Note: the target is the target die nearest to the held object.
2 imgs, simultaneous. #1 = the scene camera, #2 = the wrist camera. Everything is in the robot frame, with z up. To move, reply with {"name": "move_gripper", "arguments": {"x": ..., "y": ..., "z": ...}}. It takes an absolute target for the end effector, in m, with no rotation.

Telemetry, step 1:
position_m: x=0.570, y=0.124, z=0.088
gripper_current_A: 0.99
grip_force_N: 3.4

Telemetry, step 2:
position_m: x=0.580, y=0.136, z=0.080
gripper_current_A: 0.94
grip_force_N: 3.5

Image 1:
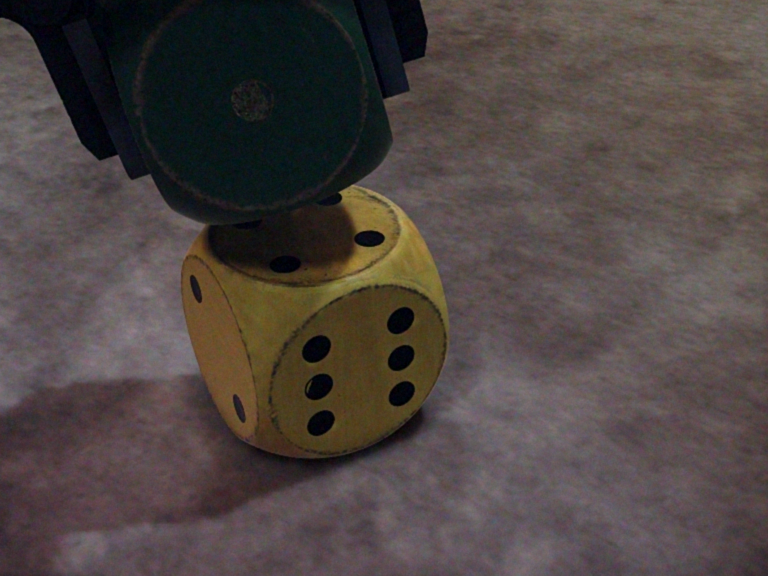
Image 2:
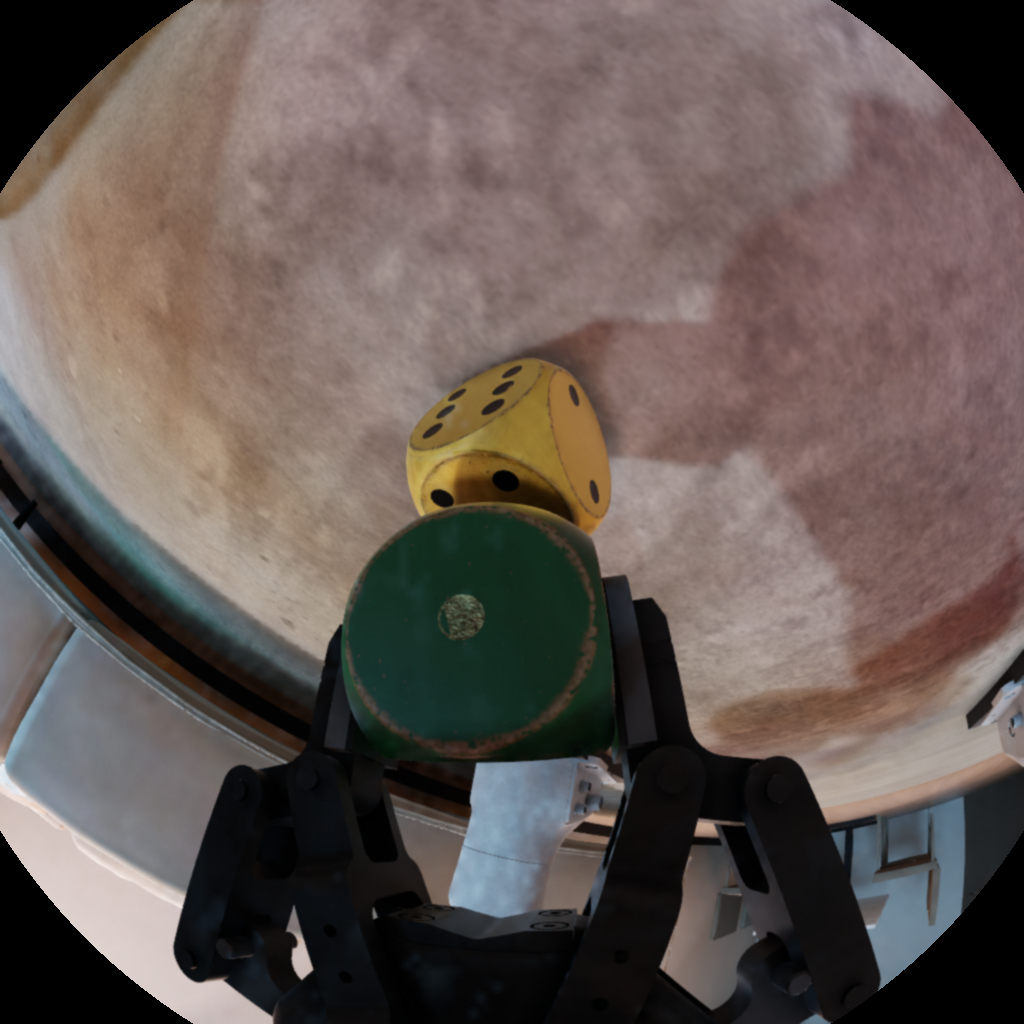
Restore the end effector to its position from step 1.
{"name": "move_gripper", "arguments": {"x": 0.570, "y": 0.124, "z": 0.088}}
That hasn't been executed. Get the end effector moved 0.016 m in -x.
{"name": "move_gripper", "arguments": {"x": 0.564, "y": 0.136, "z": 0.080}}
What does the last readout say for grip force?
3.5 N
